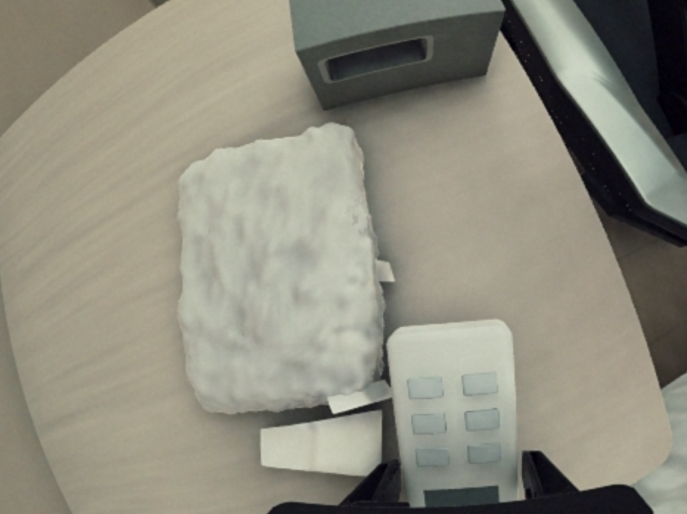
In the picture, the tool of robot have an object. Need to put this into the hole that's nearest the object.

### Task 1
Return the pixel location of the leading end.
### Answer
(448, 325)

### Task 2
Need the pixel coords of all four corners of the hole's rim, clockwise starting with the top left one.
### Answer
(323, 60), (427, 37), (426, 59), (331, 82)

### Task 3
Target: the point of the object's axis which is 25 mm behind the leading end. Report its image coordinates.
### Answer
(453, 382)

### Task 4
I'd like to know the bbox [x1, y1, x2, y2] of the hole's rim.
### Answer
[323, 37, 427, 82]

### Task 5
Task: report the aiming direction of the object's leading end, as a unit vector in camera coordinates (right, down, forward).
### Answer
[-0.09, -1.00, 0.02]

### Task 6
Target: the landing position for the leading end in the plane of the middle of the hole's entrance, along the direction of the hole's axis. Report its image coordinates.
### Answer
(376, 52)

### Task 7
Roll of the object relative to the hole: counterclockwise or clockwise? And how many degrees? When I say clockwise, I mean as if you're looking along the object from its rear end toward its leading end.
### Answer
6° counterclockwise

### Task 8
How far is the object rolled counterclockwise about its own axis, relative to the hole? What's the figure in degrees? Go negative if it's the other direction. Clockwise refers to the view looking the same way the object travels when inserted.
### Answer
+6

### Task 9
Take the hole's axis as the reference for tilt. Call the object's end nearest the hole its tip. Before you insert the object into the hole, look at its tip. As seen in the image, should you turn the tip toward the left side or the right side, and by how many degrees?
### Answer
The left side, 10 degrees

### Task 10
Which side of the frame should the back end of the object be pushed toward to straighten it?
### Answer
Right

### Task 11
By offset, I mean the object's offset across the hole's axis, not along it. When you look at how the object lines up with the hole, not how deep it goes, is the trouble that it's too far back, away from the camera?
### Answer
No

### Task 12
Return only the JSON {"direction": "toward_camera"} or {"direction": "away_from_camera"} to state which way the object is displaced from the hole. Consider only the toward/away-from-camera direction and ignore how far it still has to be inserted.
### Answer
{"direction": "toward_camera"}

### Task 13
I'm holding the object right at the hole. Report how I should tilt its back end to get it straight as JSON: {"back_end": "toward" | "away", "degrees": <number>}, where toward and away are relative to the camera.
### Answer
{"back_end": "toward", "degrees": 4}

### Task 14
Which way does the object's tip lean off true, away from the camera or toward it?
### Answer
Toward
